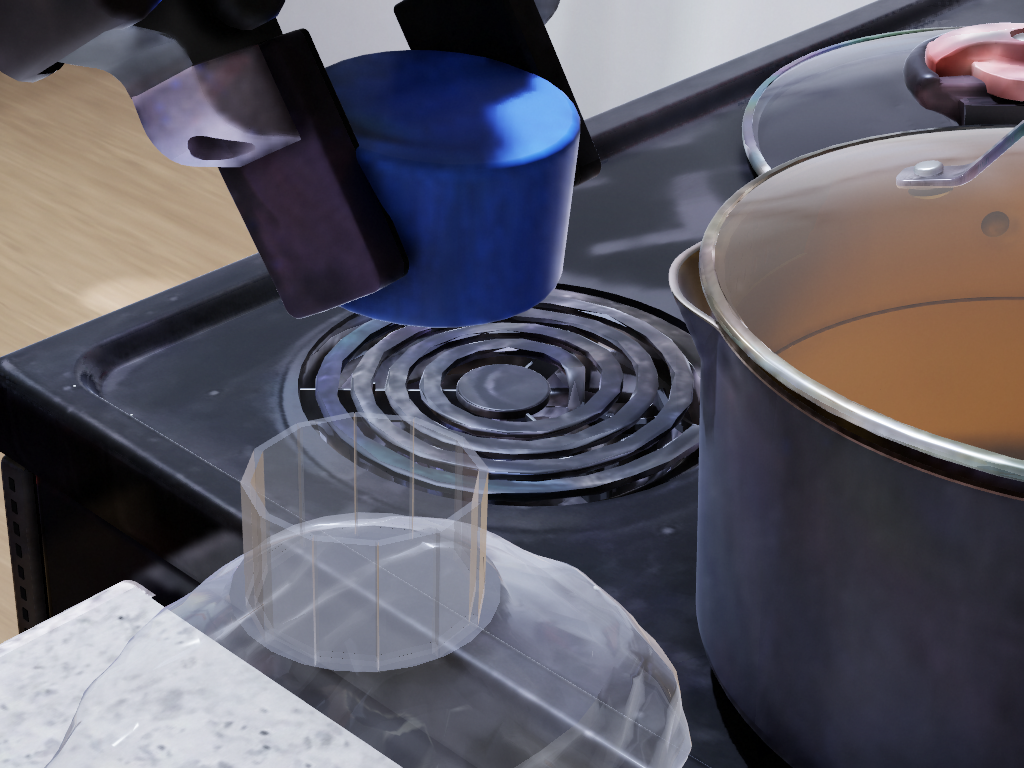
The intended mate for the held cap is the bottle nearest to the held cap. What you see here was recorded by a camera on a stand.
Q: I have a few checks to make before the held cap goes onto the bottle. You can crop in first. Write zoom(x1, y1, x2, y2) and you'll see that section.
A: zoom(80, 70, 690, 680)
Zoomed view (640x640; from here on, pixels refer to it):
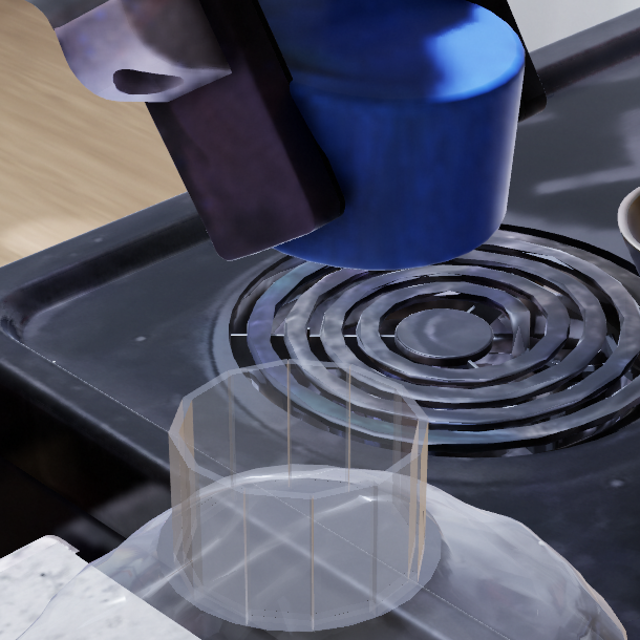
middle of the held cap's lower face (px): [362, 200]
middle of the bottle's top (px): [299, 425]
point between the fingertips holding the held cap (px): [396, 190]
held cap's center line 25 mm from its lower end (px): [374, 43]
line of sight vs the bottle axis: 57°
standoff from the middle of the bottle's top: 22 mm
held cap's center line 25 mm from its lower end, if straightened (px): [364, 40]
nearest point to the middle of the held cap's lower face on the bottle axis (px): [298, 287]

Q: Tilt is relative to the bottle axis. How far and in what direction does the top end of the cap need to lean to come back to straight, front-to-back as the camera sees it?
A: 2° away from the camera

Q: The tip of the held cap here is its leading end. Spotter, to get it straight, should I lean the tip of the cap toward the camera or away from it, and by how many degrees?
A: Toward the camera, 2°

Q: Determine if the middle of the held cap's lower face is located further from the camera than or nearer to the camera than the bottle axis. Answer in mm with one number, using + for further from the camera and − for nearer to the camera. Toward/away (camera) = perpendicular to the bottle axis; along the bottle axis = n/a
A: 26

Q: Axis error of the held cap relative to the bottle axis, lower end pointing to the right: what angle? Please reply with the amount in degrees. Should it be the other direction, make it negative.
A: -3

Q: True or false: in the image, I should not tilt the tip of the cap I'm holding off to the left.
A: True
